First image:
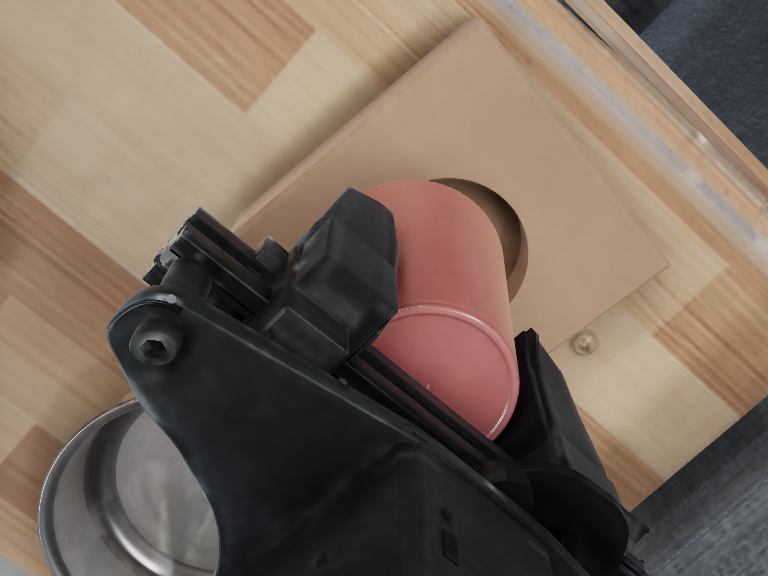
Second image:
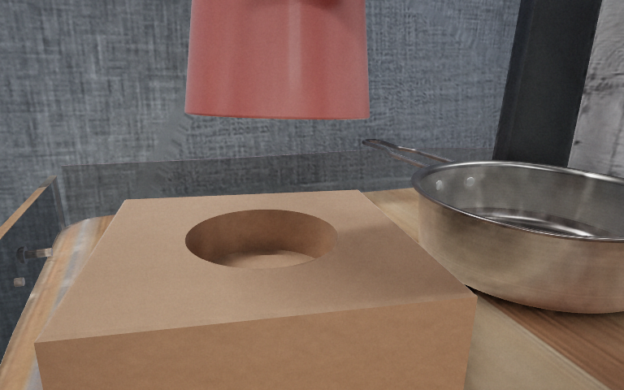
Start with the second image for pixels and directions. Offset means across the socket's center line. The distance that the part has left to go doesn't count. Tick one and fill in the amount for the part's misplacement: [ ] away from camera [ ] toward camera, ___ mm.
Toward camera, 12.9 mm
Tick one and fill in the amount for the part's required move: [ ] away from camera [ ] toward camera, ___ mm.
Away from camera, 12.9 mm
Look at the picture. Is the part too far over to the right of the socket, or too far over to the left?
right
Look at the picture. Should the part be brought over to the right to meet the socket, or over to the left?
left
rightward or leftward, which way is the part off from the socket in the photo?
rightward
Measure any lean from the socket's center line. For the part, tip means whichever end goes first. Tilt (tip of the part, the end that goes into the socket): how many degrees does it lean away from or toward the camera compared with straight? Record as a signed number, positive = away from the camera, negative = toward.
-5°
